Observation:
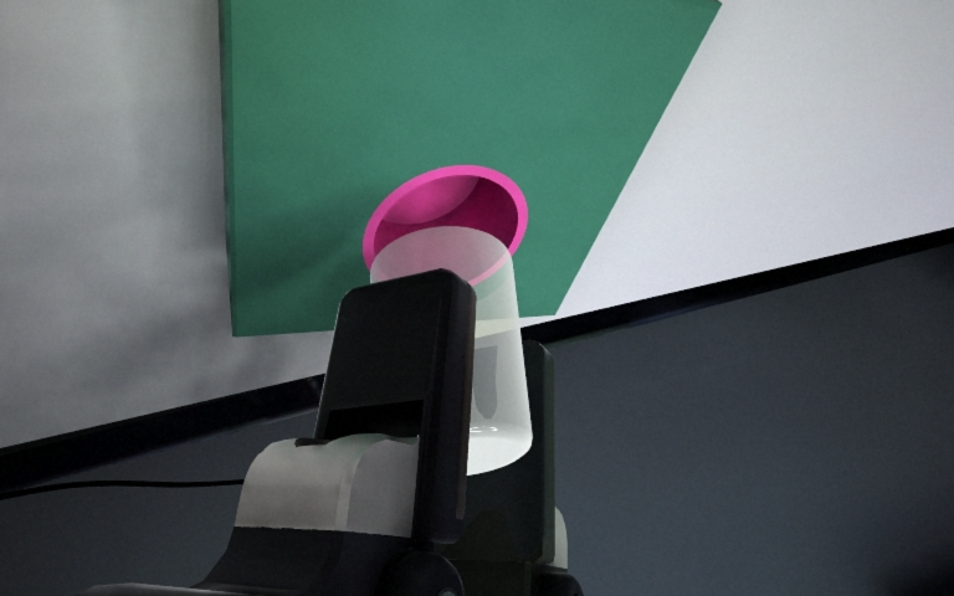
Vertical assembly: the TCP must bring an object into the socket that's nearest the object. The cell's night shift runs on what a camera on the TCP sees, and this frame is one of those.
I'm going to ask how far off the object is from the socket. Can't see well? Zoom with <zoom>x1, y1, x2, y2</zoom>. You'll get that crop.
<zoom>220, 80, 560, 420</zoom>
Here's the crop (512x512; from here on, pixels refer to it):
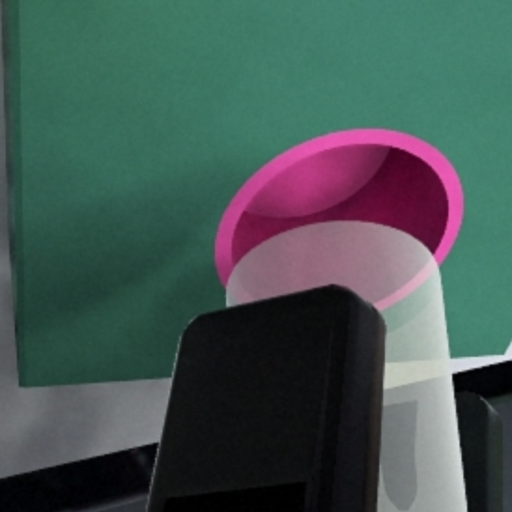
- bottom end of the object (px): (334, 290)
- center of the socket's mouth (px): (343, 238)
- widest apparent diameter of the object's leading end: 215 px
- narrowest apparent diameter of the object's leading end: 125 px
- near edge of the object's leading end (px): (302, 225)
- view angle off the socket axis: 45°
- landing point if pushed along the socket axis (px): (322, 261)

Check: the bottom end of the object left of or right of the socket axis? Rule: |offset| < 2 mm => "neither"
left

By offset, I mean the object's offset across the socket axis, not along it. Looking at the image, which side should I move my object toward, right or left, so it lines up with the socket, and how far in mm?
Right, 4 mm

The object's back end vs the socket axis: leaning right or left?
left

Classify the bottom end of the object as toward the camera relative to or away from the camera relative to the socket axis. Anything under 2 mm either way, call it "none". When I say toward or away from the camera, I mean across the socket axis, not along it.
away

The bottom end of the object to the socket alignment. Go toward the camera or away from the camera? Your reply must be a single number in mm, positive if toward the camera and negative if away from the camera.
3

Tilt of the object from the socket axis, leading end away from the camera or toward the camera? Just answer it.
toward

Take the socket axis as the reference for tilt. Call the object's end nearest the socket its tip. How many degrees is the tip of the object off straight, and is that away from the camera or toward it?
5°, toward the camera
